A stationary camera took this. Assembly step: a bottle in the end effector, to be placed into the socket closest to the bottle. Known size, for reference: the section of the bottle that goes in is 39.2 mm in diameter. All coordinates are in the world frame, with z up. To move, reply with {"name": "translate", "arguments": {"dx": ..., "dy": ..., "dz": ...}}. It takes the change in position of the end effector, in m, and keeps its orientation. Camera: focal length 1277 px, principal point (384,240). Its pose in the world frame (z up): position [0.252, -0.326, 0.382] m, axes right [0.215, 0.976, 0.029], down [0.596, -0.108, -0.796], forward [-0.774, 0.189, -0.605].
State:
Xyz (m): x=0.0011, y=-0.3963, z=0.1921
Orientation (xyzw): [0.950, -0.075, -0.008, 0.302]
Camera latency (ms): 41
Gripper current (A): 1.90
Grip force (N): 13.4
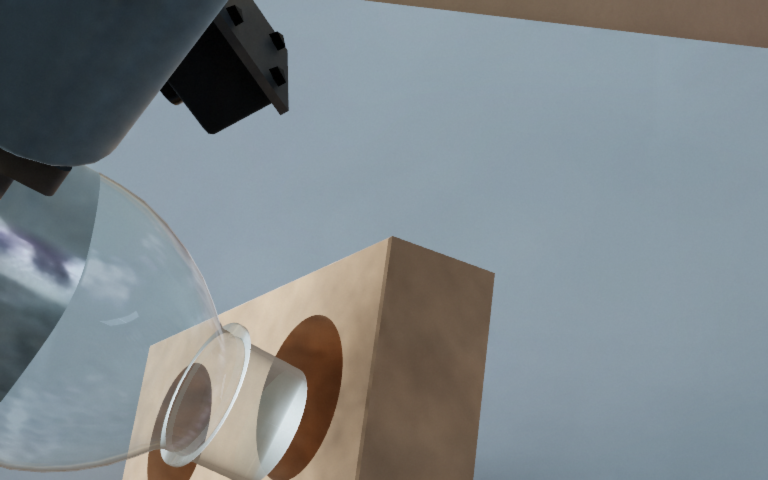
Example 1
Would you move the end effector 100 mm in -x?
{"name": "translate", "arguments": {"dx": -0.1000, "dy": 0.0000, "dz": 0.0000}}
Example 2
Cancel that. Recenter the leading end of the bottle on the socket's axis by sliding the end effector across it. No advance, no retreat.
{"name": "translate", "arguments": {"dx": -0.0068, "dy": 0.0031, "dz": 0.0054}}
